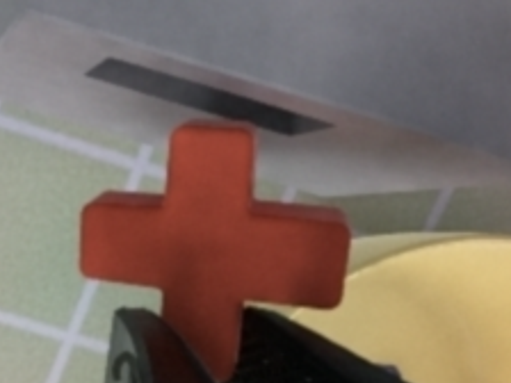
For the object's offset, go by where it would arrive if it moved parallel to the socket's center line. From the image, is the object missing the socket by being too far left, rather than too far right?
No
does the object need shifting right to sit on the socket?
no
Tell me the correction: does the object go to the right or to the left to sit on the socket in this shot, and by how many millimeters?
To the left, 2 millimeters
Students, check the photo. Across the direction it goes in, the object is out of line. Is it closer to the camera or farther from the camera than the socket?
Closer
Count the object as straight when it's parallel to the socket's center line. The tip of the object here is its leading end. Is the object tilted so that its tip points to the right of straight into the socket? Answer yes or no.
no
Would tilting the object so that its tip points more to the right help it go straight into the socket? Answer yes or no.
yes
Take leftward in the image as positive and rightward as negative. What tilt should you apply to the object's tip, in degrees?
-11°
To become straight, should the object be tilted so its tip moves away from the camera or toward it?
It should be tilted so its tip moves away from the camera.
